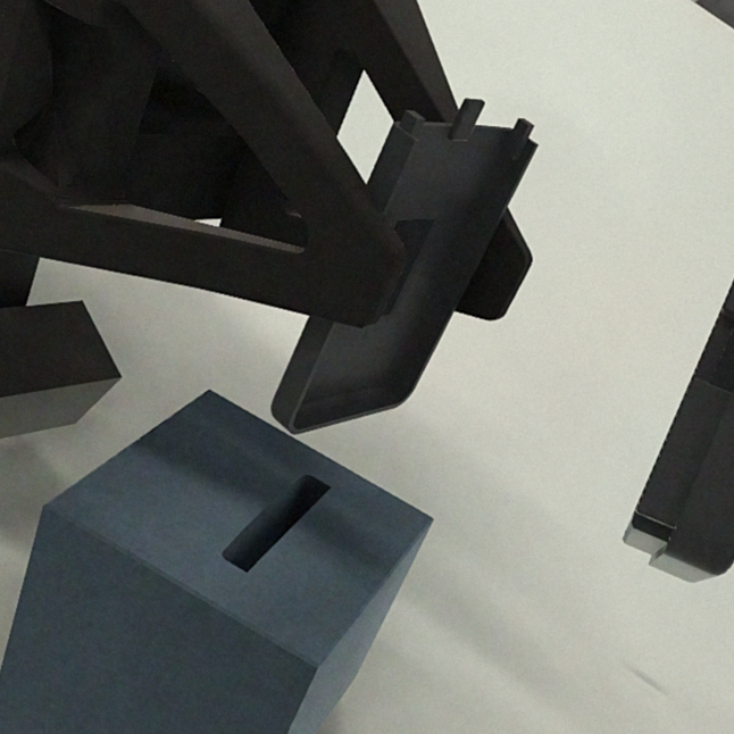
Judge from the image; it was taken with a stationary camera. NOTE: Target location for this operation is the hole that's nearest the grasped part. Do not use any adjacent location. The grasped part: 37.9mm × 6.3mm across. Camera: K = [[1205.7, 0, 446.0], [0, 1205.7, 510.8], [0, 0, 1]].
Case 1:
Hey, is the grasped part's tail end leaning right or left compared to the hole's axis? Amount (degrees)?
Right, 3°
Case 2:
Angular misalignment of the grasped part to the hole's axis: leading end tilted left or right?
Left
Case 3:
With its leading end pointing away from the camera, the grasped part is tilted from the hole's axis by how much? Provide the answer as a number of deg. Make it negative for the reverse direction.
-2
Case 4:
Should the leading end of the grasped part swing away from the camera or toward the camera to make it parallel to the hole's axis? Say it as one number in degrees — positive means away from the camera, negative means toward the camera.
2
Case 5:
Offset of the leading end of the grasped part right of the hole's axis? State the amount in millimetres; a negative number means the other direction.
3
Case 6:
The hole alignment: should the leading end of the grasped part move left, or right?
Left
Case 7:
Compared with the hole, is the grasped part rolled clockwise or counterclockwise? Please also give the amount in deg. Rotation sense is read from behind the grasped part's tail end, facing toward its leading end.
Clockwise, 17°
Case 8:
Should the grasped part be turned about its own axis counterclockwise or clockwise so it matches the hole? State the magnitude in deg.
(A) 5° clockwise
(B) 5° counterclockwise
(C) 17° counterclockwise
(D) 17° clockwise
C
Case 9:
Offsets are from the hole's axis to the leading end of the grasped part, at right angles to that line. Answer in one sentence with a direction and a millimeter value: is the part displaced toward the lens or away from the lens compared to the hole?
It is displaced 1 mm toward the lens.
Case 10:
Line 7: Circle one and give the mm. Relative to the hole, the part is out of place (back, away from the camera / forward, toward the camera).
Forward, toward the camera, 1 mm
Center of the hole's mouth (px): [277, 518]
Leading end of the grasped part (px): [336, 411]
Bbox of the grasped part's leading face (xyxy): [269, 390, 400, 435]
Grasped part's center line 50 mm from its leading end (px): [448, 173]
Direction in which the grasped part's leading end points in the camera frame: [-0.42, 0.75, 0.50]
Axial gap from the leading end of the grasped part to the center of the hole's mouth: 29 mm
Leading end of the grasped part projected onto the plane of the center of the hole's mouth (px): [289, 526]
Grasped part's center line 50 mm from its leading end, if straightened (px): [435, 171]
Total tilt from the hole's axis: 3°
